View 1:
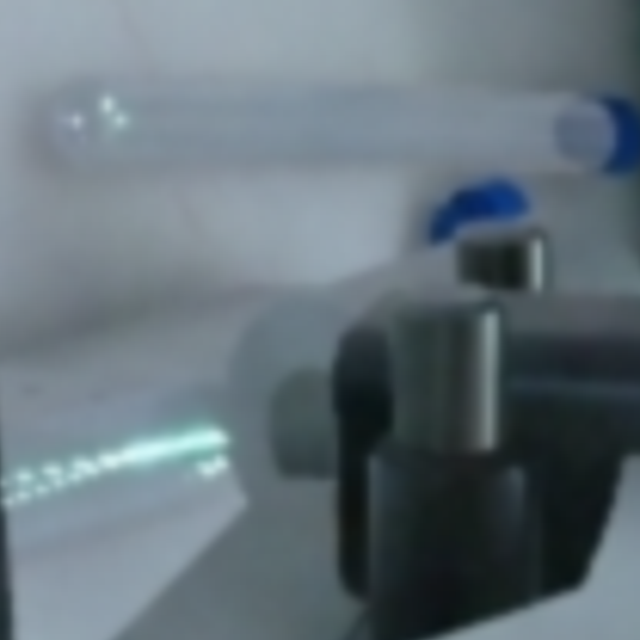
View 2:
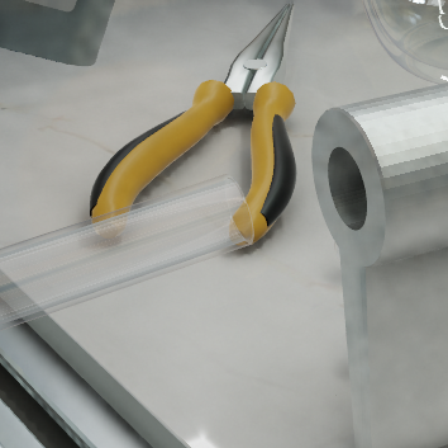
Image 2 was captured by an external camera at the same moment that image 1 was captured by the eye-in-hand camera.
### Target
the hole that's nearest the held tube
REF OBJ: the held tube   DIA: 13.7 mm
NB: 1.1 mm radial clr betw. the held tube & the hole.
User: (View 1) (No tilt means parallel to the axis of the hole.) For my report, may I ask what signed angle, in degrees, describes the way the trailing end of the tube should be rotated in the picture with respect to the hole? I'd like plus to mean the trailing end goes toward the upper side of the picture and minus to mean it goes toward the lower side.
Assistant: -4°
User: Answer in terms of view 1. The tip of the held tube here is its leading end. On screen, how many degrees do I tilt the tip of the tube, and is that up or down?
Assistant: 4°, up
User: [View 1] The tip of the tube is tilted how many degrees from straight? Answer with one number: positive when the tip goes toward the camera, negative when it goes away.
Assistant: +5°
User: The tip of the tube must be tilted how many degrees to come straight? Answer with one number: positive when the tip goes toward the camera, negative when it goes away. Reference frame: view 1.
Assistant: -5°
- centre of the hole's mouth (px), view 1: [321, 443]
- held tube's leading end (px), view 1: [185, 440]
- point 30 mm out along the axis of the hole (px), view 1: [127, 523]
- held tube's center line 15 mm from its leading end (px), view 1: [66, 474]
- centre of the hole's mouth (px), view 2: [347, 188]
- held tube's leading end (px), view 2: [238, 209]
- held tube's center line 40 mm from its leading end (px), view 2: [29, 279]
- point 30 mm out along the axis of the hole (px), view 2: [197, 225]
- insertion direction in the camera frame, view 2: [0.88, -0.24, 0.40]
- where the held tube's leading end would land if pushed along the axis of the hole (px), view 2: [334, 185]
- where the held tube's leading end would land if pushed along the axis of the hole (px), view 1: [308, 392]
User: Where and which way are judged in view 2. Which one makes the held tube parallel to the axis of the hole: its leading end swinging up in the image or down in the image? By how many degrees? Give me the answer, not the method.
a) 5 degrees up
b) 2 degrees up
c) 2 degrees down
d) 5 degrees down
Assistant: d
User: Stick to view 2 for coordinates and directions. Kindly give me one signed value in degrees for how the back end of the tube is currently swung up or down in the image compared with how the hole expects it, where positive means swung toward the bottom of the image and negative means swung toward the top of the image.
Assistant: +5°
